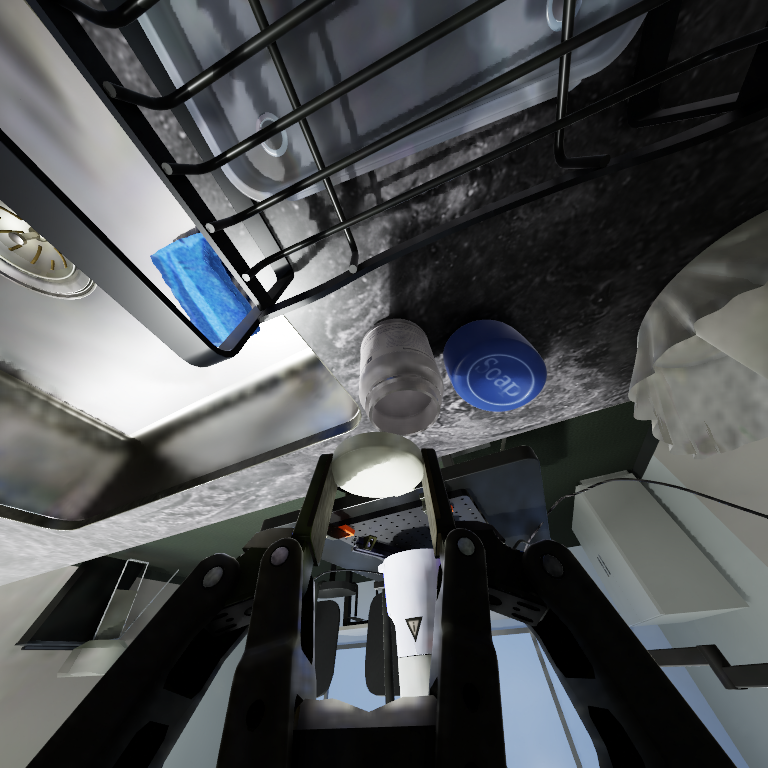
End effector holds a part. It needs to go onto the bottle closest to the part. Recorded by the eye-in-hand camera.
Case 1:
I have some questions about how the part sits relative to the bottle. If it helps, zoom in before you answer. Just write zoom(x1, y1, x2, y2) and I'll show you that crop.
zoom(270, 340, 460, 530)
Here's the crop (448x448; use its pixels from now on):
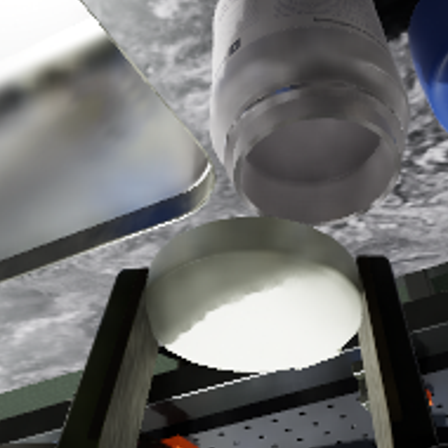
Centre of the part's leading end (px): (253, 284)
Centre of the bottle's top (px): (317, 175)
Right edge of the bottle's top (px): (402, 169)
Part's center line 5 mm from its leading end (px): (253, 306)
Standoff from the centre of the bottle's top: 20 mm
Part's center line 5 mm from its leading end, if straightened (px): (254, 307)
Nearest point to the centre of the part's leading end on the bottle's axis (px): (328, 252)

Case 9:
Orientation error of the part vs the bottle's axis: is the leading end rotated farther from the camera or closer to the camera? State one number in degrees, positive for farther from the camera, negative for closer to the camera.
2.4

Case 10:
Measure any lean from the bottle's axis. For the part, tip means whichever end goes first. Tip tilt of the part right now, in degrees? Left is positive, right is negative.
-1.9°

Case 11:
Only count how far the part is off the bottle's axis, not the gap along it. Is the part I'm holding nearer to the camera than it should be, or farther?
It's farther than it should be.
